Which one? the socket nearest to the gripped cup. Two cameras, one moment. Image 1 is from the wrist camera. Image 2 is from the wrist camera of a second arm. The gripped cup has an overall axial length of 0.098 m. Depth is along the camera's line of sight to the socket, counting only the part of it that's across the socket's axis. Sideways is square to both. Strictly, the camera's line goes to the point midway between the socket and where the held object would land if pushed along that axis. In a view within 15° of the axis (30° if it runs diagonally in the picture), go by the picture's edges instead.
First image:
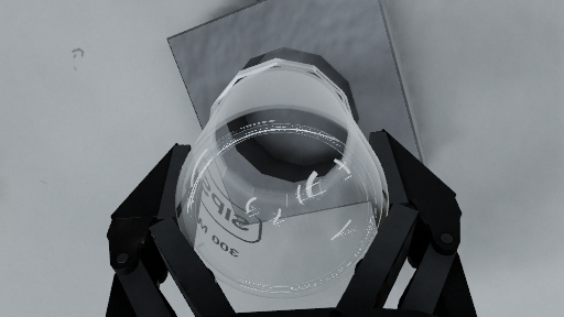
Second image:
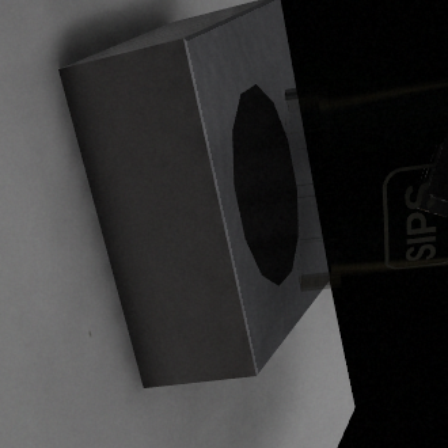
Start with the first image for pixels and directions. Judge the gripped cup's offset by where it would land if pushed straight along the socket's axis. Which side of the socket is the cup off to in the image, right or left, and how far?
Left, 1.1 mm

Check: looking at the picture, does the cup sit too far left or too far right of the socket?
Too far left

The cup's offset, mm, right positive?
-1.1 mm

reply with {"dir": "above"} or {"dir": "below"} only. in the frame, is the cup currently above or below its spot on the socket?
{"dir": "below"}

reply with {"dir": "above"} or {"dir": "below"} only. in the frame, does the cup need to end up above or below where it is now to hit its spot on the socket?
{"dir": "above"}

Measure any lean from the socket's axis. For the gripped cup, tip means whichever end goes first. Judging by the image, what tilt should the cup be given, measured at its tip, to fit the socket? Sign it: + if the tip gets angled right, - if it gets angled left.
16°

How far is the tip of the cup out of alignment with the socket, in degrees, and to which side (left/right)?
16 degrees, left
